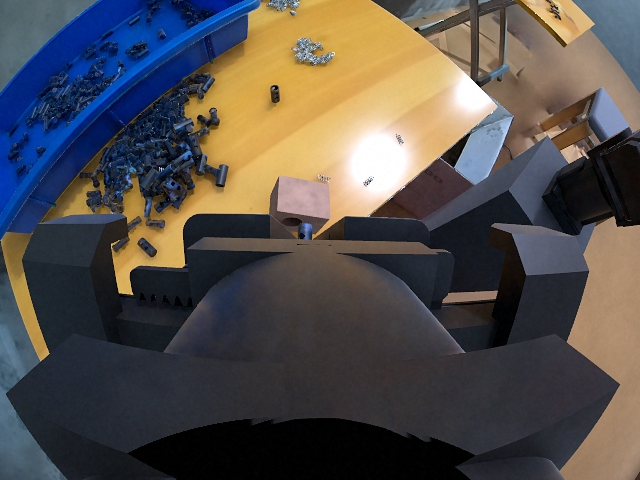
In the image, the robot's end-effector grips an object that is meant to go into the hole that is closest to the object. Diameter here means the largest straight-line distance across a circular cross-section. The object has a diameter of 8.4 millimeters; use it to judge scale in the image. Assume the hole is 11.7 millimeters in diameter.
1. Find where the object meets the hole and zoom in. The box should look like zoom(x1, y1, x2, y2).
zoom(250, 170, 350, 270)
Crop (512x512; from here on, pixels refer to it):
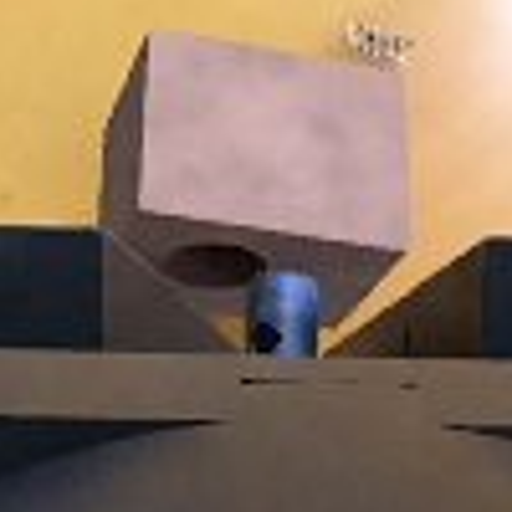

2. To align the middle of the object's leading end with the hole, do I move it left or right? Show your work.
Leading end at (282, 284), hole at (214, 266)
Gap along the axis ≈ 2.3 mm
Pushed straight in, it lands at (282, 265)
Its miss has a component of 67.9 px right
Scale that way ≈ 8.89 px/mm
Offset = 67.9 / 8.89 = 7.6 mm
So: Left

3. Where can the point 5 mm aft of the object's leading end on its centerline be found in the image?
(281, 326)

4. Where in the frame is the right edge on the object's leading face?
(320, 285)

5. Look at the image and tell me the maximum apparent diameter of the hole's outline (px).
104 px

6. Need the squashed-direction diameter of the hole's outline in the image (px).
46 px

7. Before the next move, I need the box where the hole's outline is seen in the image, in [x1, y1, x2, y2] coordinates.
[162, 242, 266, 289]

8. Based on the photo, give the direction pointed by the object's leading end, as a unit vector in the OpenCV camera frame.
[0.00, -0.96, 0.27]

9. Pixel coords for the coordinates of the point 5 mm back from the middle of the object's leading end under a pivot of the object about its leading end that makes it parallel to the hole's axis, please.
(282, 325)
